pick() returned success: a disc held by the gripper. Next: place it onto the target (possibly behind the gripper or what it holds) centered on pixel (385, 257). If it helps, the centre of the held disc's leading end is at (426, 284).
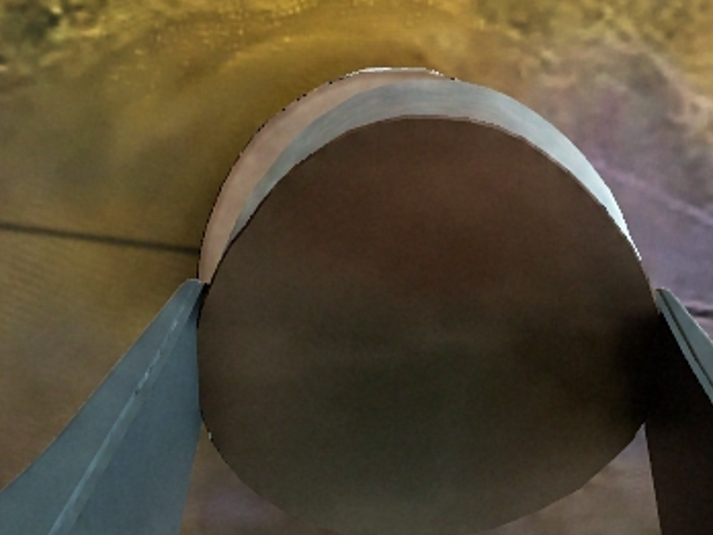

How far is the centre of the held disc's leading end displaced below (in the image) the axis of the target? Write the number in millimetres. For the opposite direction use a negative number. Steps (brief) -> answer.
Leading end at (426, 284), target at (385, 257)
Gap along the axis ≈ 21.5 mm
Pushed straight on, it lands at (424, 252)
Its miss has a component of 4.9 px toward the top of the picture
Scale that way ≈ 5.5 px/mm
Offset = 4.9 / 5.5 = 0.9 mm
So: -0.9
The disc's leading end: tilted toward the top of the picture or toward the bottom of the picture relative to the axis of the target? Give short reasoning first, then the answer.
Leading end at (426, 284)
10 mm back along its center line: (426, 318)
If it were straight, that would be at (427, 302)
The difference has a component of 16.8 px toward the bottom of the picture
At about 6.78 px/mm, that's 16.8 / 6.78 = 2.5 mm
Its tail end leans asin(2.5 / 10) = 14° that way, so its leading end points toward the top of the picture
So: up
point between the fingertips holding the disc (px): (424, 295)
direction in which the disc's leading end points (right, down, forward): [-0.07, -0.33, 0.94]
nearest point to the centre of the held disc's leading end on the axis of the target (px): (381, 290)
